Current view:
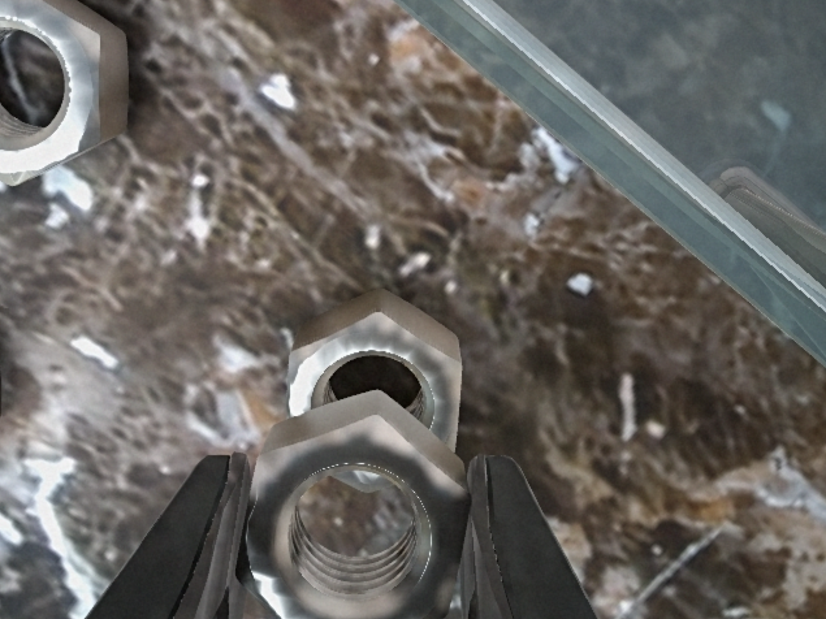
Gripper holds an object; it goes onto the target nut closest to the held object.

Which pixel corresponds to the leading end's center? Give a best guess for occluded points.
(357, 495)
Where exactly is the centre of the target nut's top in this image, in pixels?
(372, 408)
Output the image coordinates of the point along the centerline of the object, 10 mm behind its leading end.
(353, 531)
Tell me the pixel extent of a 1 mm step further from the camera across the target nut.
6.8
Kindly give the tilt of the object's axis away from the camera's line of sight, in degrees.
22°
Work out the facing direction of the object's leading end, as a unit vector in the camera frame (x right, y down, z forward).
[-0.02, -0.02, 1.00]
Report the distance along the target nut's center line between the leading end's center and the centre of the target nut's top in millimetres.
13.6 mm
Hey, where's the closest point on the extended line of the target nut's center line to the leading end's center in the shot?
(367, 460)
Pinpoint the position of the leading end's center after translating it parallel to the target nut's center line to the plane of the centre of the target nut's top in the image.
(363, 439)
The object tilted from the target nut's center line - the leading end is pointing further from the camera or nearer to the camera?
further
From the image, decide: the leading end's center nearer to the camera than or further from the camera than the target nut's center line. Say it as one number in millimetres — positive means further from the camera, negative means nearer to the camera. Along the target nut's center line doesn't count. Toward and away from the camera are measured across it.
4.7
